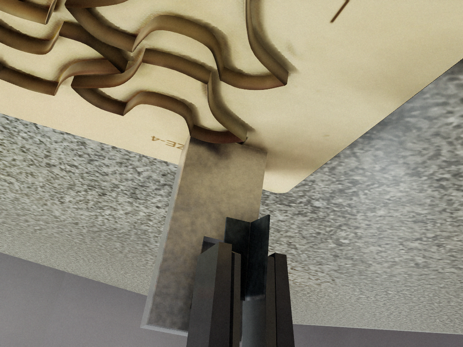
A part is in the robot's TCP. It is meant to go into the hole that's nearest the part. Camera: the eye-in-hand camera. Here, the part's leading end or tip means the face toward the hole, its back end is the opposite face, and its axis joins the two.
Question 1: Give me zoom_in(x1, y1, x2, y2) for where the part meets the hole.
zoom_in(170, 180, 320, 330)
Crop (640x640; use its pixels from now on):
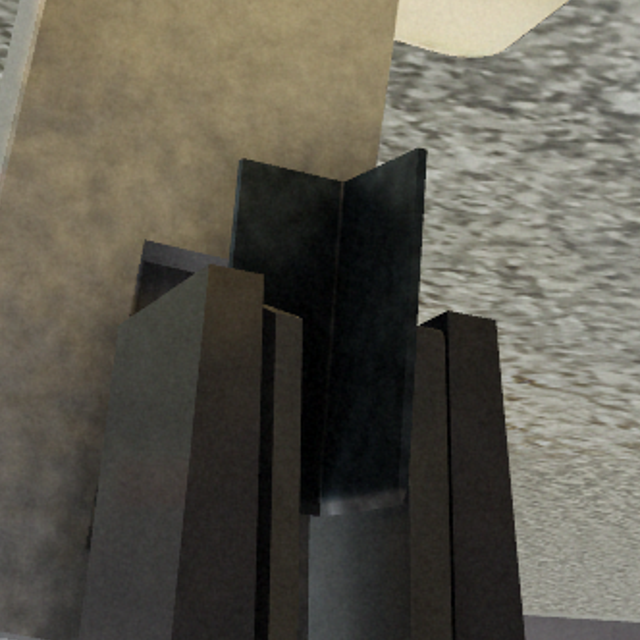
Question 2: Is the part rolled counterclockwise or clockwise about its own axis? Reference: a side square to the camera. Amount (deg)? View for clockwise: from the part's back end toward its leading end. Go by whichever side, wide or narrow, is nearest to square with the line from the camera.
26° clockwise
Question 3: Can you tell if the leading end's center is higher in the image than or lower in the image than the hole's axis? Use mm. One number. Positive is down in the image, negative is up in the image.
+0.4
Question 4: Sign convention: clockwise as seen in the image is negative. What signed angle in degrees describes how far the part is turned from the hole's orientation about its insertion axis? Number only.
4
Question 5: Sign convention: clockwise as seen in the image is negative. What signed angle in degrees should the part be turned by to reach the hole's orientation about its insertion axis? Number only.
-4
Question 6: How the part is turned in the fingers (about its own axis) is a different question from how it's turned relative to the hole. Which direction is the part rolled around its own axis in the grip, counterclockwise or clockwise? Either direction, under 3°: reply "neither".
neither
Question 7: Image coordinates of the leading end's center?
(280, 335)
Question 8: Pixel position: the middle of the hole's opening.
(183, 403)
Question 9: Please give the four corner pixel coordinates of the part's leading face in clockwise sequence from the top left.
(238, 160), (347, 186), (323, 518), (204, 499)
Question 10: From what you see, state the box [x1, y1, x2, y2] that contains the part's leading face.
[204, 160, 347, 518]
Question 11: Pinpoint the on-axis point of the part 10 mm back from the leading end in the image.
(345, 312)
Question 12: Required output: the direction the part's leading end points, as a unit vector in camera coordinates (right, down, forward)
[-0.44, 0.32, 0.84]
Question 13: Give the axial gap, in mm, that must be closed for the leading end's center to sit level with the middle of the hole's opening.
34.9 mm
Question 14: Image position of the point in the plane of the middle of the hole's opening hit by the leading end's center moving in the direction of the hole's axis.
(166, 407)
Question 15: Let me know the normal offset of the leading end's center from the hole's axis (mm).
1.6
